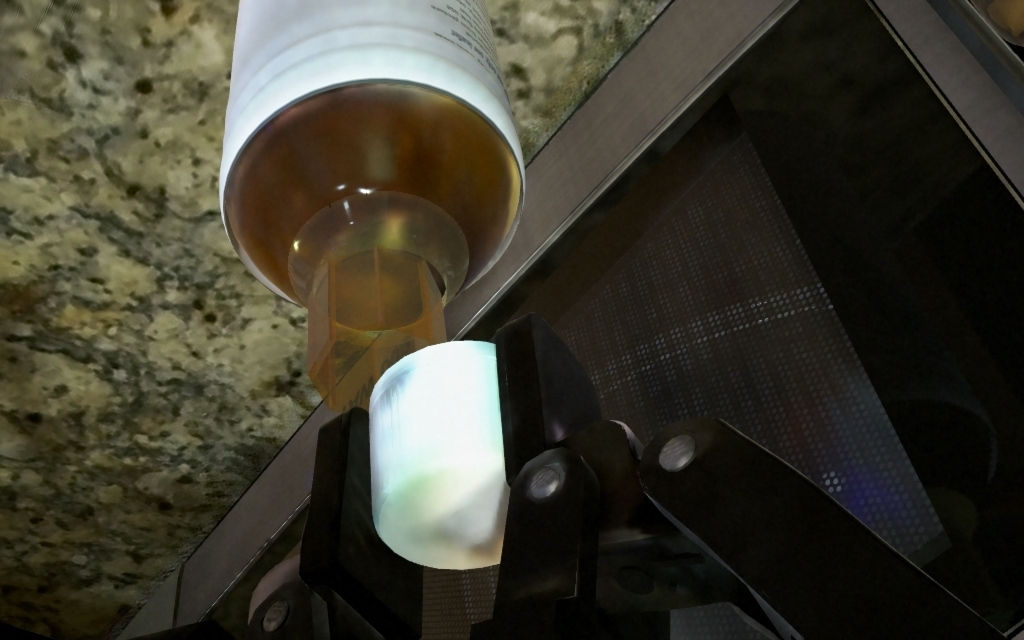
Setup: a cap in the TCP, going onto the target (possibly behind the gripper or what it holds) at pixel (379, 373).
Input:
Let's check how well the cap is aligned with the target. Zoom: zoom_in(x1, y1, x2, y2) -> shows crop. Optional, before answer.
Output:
zoom_in(250, 140, 720, 610)
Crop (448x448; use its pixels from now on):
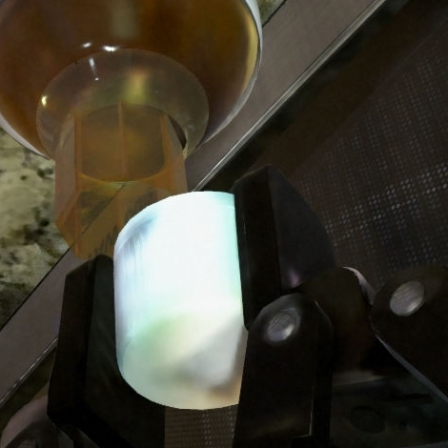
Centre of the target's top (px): [123, 222]
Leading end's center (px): [199, 250]
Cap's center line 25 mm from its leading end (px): [214, 365]
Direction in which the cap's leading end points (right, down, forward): [-0.13, -0.69, 0.71]
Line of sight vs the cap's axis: 49°
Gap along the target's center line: 12 mm
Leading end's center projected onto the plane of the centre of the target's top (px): [193, 205]
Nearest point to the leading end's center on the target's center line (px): [126, 268]
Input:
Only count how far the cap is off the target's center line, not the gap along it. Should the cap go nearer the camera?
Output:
No
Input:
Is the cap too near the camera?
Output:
Yes
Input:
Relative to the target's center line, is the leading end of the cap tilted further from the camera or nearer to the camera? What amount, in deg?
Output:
Nearer, 3°
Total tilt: 3°
